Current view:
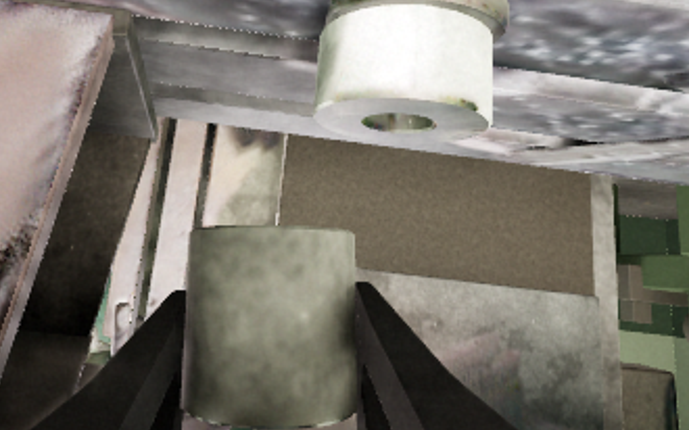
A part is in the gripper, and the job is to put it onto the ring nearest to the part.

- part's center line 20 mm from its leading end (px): (270, 334)
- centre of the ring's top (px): (398, 123)
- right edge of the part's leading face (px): (354, 232)

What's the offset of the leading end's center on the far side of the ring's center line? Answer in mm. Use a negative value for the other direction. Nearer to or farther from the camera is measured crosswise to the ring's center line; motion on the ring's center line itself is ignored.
-11

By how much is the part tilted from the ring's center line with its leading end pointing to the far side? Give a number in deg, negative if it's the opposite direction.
0

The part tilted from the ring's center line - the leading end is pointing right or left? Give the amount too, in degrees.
6° left

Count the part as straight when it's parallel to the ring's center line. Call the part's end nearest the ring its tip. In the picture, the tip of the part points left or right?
left
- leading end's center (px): (271, 231)

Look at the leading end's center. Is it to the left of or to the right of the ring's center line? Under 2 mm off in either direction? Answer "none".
left

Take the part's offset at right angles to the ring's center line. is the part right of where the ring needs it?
no

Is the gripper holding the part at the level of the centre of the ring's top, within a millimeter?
no
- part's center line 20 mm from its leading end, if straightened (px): (260, 333)
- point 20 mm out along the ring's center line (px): (393, 209)
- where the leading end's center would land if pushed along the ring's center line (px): (285, 102)
